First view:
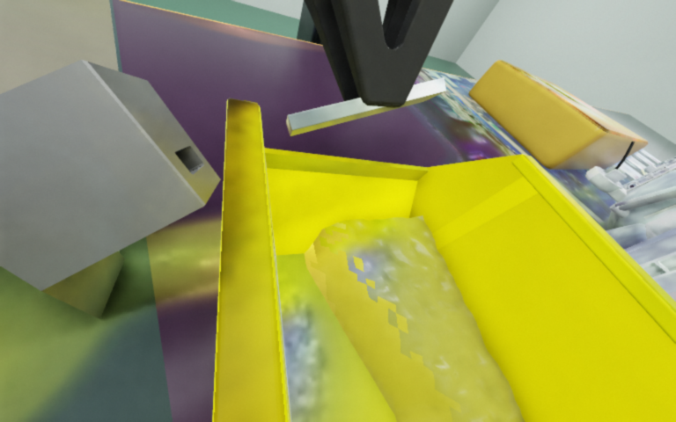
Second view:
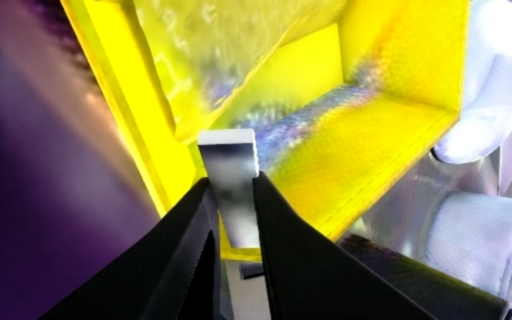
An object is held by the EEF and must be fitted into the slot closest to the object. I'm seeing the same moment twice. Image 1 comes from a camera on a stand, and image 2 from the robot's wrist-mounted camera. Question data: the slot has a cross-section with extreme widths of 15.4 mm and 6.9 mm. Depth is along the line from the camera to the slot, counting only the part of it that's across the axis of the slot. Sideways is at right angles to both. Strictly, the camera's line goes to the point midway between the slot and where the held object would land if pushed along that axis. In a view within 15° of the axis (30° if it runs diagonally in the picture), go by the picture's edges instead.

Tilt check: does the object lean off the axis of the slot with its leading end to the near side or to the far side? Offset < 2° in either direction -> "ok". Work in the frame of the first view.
ok

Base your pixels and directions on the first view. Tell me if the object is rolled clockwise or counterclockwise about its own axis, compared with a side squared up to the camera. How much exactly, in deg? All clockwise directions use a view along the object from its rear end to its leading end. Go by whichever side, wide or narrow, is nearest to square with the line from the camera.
Clockwise, 9°

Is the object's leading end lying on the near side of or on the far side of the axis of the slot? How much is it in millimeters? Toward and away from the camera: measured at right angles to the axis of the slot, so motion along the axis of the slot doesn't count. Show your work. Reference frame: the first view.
Leading end at x=288, y=126, slot at x=191, y=159
Gap along the axis ≈ 30.5 mm
Pushed straight in, it lands at x=201, y=170
Its miss has a component of 1.1 px to the far side
Scale that way ≈ 1.04 px/mm
Offset = 1.1 / 1.04 = 1.1 mm
So: Far side, 1.1 mm

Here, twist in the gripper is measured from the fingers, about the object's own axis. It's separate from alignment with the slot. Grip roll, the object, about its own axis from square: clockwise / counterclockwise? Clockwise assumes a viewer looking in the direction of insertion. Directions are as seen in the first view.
Clockwise

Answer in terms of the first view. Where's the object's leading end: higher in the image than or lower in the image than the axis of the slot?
Lower

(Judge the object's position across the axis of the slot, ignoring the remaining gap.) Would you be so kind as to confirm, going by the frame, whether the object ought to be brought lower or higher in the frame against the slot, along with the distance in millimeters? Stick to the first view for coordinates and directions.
Higher, 4.0 mm

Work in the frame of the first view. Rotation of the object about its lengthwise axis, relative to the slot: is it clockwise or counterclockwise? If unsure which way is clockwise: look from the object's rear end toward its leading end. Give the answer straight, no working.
Clockwise

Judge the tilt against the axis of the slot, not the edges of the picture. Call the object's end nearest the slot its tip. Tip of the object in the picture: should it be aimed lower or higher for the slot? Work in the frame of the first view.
lower

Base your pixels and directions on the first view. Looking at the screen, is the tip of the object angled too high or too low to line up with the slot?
Too high

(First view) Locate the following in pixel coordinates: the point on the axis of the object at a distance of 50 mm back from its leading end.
x=421, y=93

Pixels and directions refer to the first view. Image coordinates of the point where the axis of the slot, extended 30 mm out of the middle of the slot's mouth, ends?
x=281, y=114

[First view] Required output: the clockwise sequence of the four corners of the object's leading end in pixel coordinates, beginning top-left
x=287, y=114, x=292, y=130, x=290, y=136, x=285, y=123

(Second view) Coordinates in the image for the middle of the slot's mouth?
x=256, y=268

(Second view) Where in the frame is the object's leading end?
x=249, y=242

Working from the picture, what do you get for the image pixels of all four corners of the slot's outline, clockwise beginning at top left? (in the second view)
x=238, y=264, x=272, y=256, x=276, y=272, x=241, y=280

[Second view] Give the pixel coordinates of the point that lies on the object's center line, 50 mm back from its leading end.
x=229, y=150

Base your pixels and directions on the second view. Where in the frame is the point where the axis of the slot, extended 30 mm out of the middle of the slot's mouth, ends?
x=253, y=253

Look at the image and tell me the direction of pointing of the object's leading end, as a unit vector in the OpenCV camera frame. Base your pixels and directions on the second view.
[0.08, 0.64, 0.77]

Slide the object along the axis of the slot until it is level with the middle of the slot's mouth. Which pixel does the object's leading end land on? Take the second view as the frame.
x=253, y=259

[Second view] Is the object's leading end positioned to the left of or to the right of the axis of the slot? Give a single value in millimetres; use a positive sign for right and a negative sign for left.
-1.7

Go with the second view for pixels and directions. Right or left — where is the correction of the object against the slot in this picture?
Right
